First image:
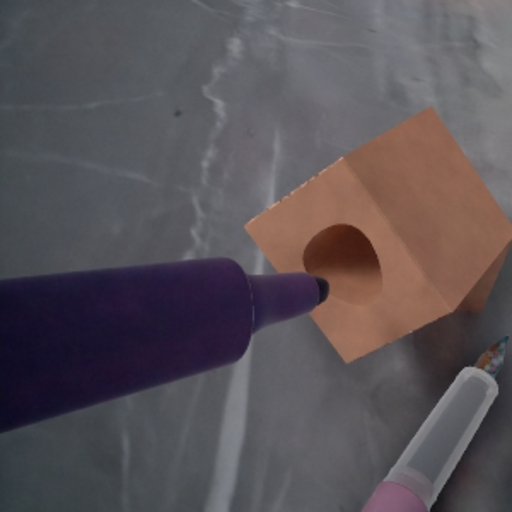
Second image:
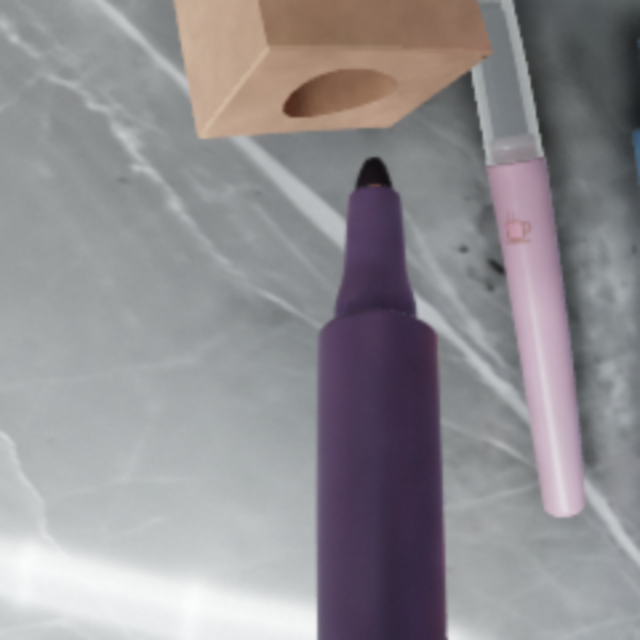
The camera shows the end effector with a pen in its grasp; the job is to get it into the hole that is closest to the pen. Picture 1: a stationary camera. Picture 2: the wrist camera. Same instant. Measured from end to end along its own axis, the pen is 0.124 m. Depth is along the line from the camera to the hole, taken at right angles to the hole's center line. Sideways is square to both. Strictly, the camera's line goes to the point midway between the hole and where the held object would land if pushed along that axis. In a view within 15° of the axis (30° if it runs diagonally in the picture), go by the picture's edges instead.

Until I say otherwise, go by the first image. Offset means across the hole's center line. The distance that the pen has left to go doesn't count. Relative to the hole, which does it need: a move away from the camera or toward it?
away
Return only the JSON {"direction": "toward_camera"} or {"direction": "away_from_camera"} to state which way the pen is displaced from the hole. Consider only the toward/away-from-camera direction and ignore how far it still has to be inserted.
{"direction": "toward_camera"}
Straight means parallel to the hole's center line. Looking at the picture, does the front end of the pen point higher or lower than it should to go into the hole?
lower
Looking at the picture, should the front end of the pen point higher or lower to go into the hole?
higher
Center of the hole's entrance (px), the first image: x=344, y=265
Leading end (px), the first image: x=327, y=290
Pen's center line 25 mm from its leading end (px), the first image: x=221, y=311
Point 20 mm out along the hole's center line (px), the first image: x=280, y=318
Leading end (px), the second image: x=374, y=155
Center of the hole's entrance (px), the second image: x=339, y=93
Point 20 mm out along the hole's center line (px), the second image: x=369, y=222
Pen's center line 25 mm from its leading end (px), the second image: x=376, y=321
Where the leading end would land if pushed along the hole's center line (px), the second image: x=357, y=82
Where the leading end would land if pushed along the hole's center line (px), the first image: x=360, y=261
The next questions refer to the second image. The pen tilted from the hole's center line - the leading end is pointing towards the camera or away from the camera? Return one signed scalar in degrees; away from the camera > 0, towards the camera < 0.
18
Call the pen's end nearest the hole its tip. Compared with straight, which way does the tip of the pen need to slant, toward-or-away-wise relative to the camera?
Toward the camera
